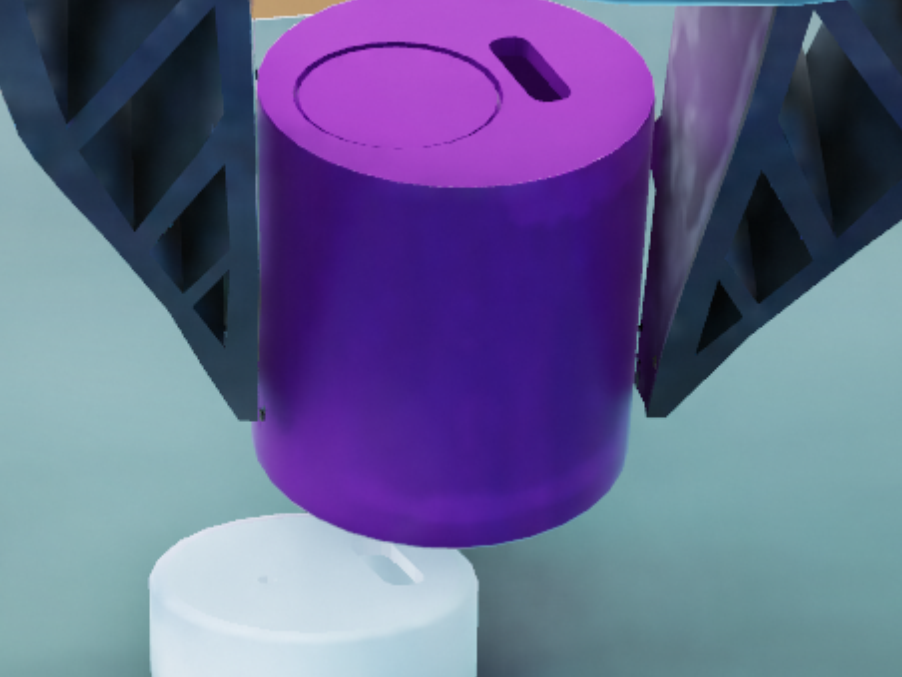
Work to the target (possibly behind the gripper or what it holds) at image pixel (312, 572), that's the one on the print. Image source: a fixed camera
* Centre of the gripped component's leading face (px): (438, 437)
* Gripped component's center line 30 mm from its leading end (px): (454, 83)
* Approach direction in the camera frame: [0.04, 0.93, 0.36]
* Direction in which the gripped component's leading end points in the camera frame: [0.04, 0.82, 0.58]
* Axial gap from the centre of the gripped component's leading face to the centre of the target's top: 4.2 mm
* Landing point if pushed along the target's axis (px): (438, 490)
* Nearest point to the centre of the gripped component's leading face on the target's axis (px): (312, 517)
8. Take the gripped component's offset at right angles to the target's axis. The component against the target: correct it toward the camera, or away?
toward the camera
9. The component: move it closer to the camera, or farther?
Closer
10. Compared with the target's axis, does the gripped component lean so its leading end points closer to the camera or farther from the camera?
Farther
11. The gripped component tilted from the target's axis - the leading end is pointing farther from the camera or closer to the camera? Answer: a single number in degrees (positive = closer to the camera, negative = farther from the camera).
-14
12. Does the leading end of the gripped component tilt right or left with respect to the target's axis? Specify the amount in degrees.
Left, 1°
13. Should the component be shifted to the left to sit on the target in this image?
Yes
